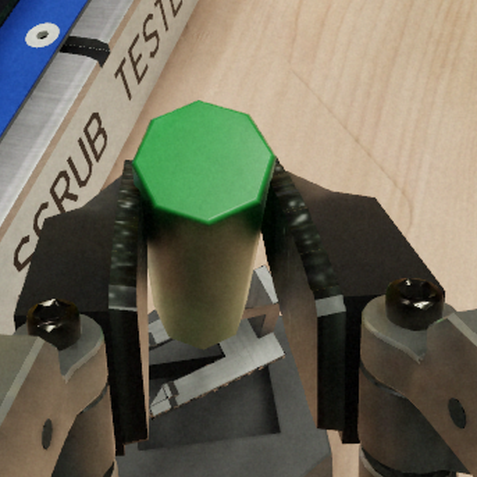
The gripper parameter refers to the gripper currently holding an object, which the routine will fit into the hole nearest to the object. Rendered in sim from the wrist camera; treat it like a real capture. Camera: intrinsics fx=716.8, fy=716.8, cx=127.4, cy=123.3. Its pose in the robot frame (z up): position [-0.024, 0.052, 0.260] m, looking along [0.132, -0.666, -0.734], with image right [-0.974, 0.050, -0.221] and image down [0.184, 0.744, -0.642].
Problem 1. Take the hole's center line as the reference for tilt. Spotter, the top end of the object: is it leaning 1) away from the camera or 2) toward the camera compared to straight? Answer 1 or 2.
2

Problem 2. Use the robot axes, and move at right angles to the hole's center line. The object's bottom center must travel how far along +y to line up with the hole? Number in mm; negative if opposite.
3.8

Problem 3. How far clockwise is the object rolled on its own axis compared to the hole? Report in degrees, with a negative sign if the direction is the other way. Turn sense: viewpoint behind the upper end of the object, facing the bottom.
-19

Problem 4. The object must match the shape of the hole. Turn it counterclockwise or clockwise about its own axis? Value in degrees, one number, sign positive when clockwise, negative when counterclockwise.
19

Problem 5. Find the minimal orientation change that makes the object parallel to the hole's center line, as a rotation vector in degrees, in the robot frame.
[10, 8, 0]

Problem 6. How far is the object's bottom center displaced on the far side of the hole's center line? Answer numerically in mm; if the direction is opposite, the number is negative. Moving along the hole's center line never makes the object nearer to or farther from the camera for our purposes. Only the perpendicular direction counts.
2.8

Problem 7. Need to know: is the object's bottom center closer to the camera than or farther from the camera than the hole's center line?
farther

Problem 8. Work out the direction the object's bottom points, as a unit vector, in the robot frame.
[0.13, -0.18, -0.97]

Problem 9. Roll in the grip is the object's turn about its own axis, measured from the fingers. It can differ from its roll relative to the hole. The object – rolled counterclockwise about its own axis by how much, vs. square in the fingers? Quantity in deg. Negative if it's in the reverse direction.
22

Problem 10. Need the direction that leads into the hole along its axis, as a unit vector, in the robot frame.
[0.00, 0.00, -1.00]

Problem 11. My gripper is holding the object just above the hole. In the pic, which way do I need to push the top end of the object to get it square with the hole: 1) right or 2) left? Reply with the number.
2
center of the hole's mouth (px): (203, 398)
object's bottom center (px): (200, 348)
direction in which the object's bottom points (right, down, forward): [0.08, 0.52, 0.85]
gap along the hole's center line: 27.4 mm
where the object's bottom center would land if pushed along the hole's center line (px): (213, 384)
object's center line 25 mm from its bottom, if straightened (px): (186, 309)
